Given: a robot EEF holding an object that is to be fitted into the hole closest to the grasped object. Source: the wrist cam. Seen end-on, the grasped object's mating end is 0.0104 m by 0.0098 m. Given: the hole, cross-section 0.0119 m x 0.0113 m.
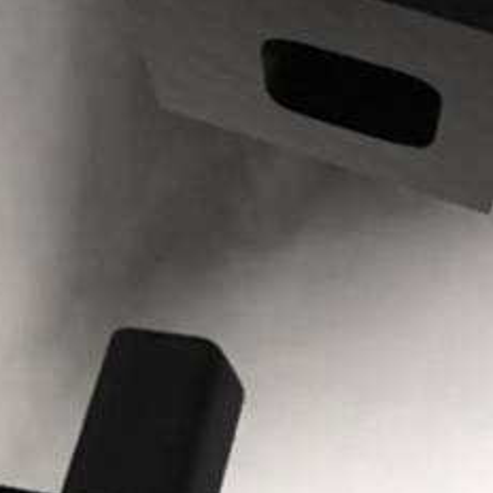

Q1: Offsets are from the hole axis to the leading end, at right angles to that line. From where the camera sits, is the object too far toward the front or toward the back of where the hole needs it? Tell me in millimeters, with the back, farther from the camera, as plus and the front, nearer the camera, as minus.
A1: +9.2 mm

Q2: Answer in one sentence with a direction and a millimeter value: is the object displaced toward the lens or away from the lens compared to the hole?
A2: It is displaced 9.2 mm away from the lens.

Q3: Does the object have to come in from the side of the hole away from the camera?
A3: Yes

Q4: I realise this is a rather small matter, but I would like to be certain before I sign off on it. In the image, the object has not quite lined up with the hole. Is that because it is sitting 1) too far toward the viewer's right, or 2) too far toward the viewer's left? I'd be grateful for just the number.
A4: 2

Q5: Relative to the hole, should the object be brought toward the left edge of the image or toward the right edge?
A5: It should be brought toward the right edge.

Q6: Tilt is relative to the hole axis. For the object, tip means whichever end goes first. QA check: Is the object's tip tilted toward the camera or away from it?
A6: The tip is tilted 8° away from the camera.

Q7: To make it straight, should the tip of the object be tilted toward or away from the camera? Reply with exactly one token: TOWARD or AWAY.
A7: TOWARD

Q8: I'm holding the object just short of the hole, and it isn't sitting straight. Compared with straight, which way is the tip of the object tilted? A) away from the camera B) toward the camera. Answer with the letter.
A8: A

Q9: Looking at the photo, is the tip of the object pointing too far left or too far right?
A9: It's pointing too far left.

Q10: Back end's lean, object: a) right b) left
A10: a
